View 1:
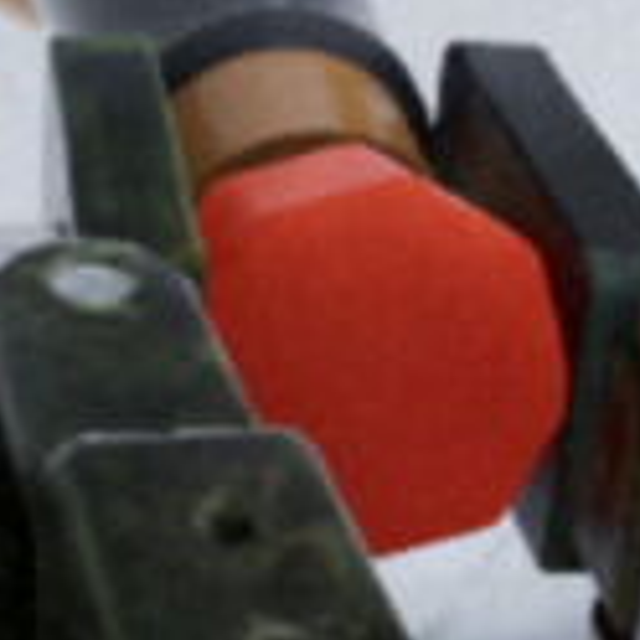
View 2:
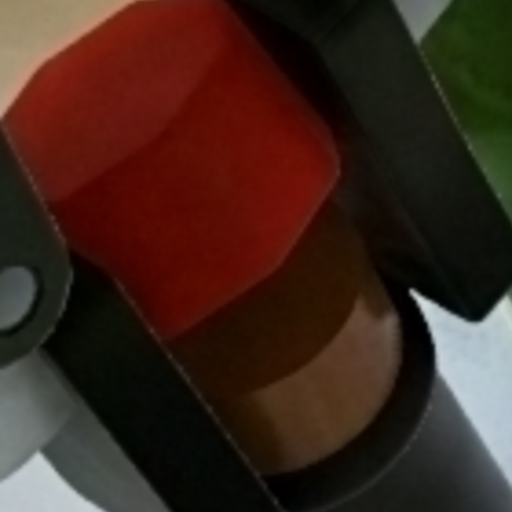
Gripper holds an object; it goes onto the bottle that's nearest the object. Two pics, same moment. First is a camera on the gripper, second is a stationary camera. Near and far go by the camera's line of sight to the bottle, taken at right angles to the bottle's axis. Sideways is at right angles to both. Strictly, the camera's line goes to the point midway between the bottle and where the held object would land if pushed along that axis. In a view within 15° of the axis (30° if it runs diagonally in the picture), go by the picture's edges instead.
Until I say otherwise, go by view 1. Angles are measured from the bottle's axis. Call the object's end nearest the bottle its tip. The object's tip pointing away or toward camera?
away
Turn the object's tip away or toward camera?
toward
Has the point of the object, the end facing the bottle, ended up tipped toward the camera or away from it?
Away from it
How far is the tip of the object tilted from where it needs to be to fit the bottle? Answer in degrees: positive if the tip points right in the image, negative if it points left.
-8°
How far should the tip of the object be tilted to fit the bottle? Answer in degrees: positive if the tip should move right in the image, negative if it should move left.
+8°
